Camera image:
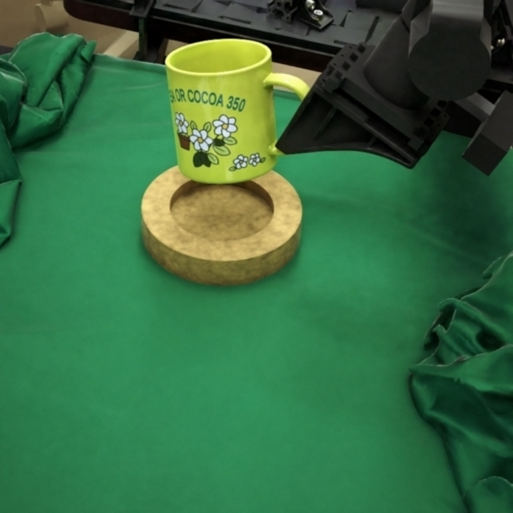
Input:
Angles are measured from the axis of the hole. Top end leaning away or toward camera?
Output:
away
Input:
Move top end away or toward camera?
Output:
toward
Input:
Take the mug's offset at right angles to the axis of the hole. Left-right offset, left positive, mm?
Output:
-4 mm
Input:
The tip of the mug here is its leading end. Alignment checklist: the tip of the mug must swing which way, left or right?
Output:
left
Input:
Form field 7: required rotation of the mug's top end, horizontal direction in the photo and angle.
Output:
Right, 7°
